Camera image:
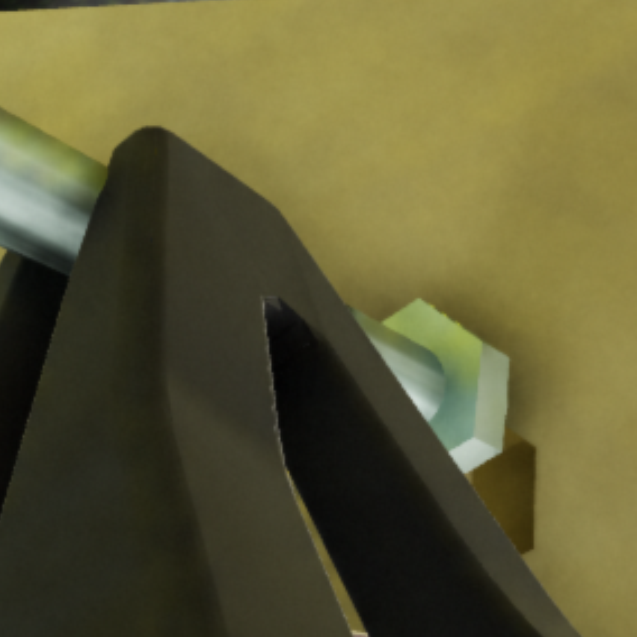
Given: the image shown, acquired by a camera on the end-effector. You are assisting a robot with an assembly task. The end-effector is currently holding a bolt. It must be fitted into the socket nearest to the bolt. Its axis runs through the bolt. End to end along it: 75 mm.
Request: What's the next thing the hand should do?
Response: Tilt the bolt's rear end 3° toward the bottom of the picture and 18° to the near side, pivoting on its leading end. Move the bolt 6 mm toward the bottom of the picture and 2 mm to the near side. Then guide it straight in.
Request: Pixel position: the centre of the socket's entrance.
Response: (453, 488)
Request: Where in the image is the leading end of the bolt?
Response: (443, 405)
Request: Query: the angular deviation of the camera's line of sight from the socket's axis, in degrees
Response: 16°
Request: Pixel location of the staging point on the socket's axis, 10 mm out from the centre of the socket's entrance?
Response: (419, 478)
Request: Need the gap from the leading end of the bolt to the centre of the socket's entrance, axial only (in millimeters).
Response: 3 mm
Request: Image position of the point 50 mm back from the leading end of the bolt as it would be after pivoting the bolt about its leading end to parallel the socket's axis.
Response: (193, 288)
